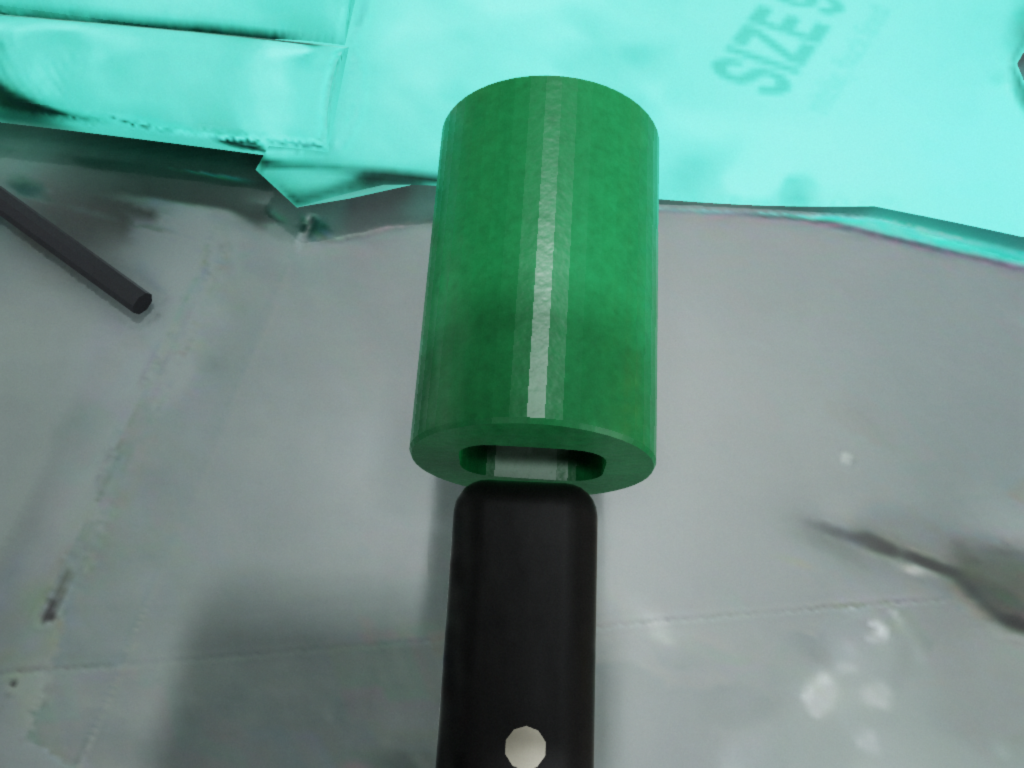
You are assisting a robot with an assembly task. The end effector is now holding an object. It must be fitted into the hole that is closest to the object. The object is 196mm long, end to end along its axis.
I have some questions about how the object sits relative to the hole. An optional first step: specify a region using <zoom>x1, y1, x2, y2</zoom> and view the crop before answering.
<zoom>300, 340, 650, 690</zoom>
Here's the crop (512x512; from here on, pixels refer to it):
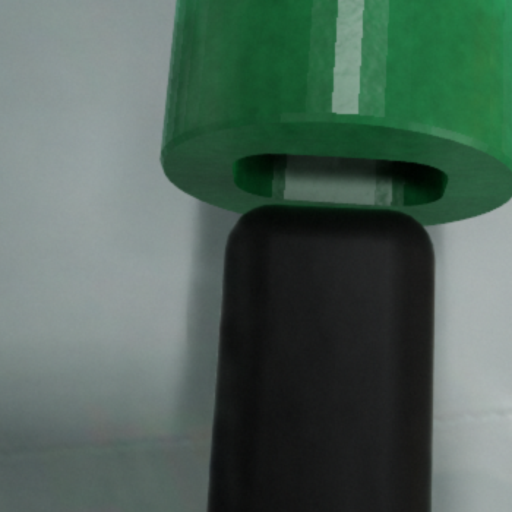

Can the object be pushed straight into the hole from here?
Yes. It's lined up and straight, so guide it straight in.
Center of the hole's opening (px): (339, 181)
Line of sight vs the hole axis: 73 deg
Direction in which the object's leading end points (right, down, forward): [0.05, -0.92, 0.38]
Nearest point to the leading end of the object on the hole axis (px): (337, 215)
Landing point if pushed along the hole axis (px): (333, 181)
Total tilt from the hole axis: 1 deg
